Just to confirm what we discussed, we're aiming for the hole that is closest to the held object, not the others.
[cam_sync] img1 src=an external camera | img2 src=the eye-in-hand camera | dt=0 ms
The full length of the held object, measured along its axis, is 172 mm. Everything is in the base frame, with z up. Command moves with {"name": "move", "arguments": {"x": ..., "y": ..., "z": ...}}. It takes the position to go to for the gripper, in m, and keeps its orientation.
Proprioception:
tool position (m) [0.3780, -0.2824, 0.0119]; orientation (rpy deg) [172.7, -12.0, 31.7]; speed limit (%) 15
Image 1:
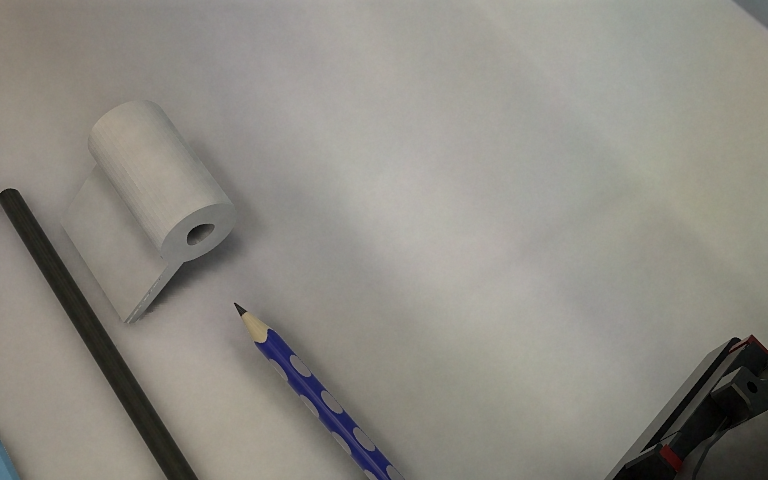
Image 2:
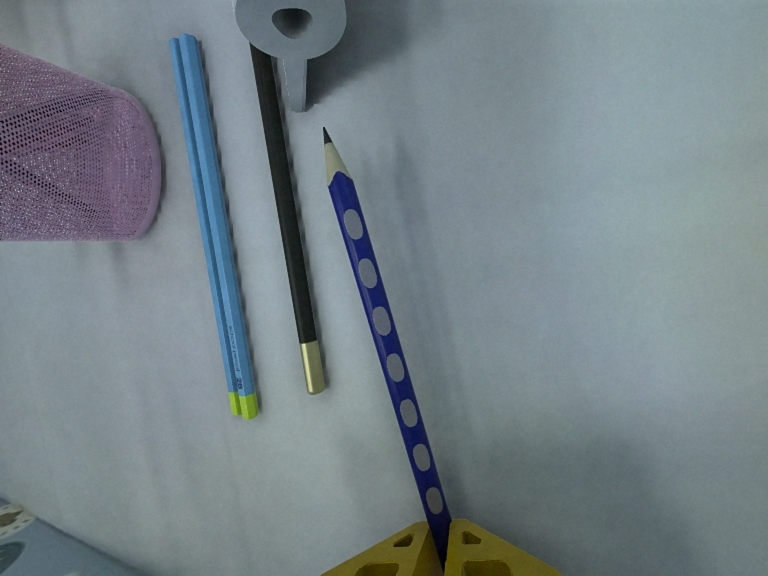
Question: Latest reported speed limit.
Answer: 15%
